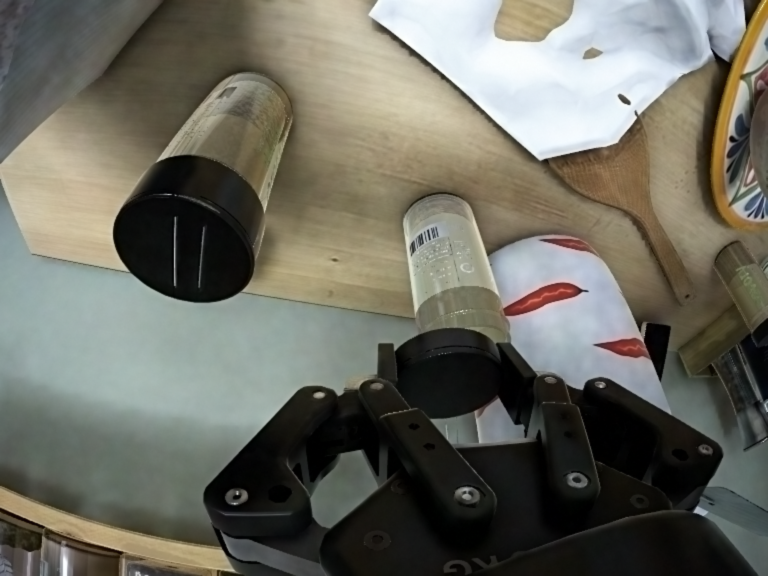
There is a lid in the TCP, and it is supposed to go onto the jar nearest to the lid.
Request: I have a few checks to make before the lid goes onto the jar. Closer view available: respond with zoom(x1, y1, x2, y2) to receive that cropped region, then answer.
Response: zoom(300, 170, 570, 440)
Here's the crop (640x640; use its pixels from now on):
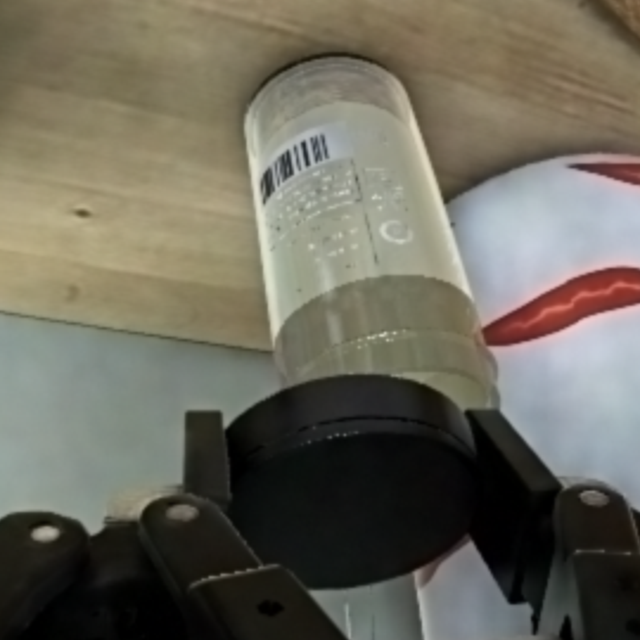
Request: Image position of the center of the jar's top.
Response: [394, 426]
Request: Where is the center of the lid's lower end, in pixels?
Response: [341, 465]
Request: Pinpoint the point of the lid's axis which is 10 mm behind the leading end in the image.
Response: [348, 508]
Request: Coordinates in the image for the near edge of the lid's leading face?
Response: [321, 376]
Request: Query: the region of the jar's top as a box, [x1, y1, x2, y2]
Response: [284, 365, 499, 476]
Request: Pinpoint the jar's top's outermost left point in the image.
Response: [285, 446]
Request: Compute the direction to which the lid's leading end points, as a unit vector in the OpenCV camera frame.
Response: [-0.02, -0.63, 0.77]
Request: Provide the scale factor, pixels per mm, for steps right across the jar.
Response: 4.8
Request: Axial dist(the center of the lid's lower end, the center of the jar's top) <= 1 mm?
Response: no
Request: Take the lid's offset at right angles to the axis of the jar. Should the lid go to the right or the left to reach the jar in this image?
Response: The right
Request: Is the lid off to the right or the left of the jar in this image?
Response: The left
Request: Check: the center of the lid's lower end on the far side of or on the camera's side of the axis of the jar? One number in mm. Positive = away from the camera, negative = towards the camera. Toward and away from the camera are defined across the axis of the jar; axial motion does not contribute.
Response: -11
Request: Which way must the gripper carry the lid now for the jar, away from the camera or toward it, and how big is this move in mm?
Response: Away from the camera, 11 mm.
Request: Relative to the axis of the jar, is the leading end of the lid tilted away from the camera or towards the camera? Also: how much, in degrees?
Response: 12 degrees away
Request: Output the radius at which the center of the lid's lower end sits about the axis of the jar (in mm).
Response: 16
